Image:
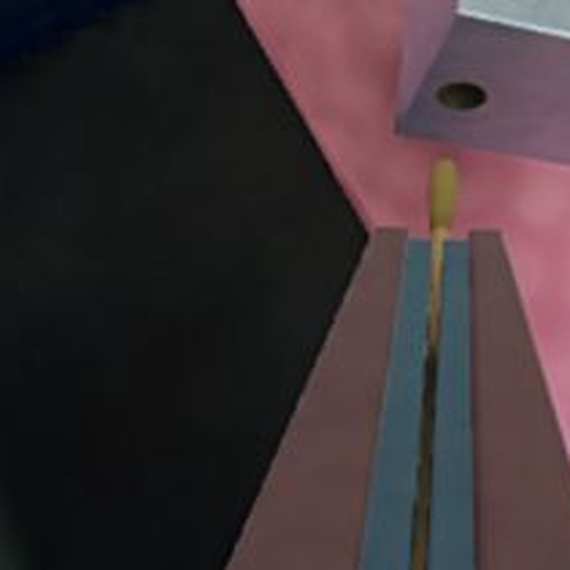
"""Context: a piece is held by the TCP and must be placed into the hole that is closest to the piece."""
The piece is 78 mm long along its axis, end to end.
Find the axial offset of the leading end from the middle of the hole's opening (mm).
15.7 mm
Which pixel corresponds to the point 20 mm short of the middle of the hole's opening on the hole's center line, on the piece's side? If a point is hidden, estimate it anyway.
(456, 205)
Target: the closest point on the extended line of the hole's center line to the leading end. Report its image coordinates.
(457, 180)
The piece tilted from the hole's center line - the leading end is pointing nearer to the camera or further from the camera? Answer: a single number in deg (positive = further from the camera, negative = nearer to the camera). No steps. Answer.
15.5
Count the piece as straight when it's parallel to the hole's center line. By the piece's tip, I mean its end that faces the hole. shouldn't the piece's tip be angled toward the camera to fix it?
yes
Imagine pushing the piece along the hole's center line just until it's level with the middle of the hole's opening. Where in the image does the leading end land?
(450, 77)
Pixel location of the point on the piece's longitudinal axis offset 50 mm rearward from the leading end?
(421, 522)
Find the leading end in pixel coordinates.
(444, 162)
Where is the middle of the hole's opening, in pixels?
(461, 96)
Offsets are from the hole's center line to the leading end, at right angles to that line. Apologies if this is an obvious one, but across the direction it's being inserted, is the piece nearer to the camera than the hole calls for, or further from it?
nearer
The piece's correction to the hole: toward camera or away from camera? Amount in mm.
Away from camera, 5.7 mm.
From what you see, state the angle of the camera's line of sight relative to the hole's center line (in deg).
58.1°
